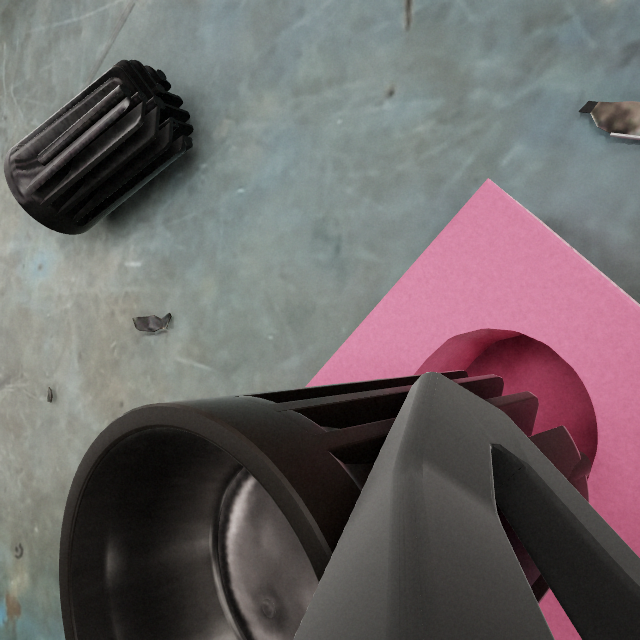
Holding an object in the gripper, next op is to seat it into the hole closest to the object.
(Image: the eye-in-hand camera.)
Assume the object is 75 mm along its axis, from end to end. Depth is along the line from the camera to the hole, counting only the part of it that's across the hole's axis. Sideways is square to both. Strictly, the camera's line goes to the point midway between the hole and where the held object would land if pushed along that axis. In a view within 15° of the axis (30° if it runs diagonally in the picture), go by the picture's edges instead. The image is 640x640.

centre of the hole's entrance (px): (490, 427)
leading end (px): (479, 477)
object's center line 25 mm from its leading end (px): (416, 510)
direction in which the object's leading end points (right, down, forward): [0.63, -0.02, 0.78]
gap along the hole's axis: 22.5 mm
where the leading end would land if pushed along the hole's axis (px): (511, 462)
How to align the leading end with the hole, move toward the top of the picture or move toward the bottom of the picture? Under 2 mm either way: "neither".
up
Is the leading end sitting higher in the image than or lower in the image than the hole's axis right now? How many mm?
9.1 mm lower
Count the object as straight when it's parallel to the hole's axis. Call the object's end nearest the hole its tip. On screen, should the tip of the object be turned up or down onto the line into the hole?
down
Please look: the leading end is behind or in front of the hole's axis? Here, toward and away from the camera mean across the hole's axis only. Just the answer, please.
in front
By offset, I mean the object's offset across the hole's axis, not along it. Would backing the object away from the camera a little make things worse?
No
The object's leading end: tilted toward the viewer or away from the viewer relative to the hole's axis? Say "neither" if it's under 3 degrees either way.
toward
